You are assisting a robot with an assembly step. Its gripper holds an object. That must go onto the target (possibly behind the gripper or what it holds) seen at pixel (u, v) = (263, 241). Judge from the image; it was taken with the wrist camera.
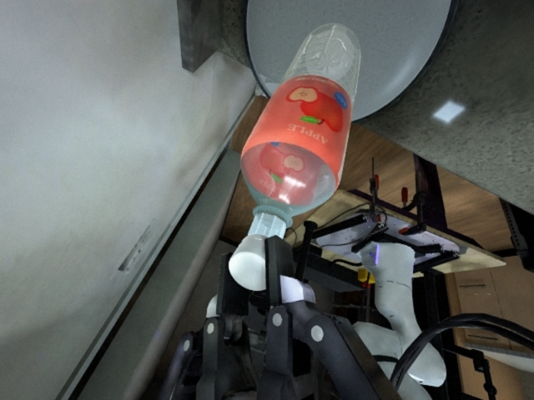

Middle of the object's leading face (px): (260, 252)
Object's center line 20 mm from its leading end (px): (249, 272)
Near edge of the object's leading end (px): (267, 236)
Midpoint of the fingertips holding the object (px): (255, 248)
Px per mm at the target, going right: 1.4
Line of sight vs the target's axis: 71.0 degrees
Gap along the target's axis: 8.7 mm
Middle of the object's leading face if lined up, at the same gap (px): (260, 252)
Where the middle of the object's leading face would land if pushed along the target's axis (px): (264, 241)
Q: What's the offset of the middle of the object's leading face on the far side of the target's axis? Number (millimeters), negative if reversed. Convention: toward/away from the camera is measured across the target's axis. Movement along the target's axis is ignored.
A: -0.4
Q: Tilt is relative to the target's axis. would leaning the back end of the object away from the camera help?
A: yes
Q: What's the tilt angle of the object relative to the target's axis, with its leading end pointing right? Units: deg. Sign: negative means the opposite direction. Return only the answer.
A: +6.7
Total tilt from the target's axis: 32.7 degrees
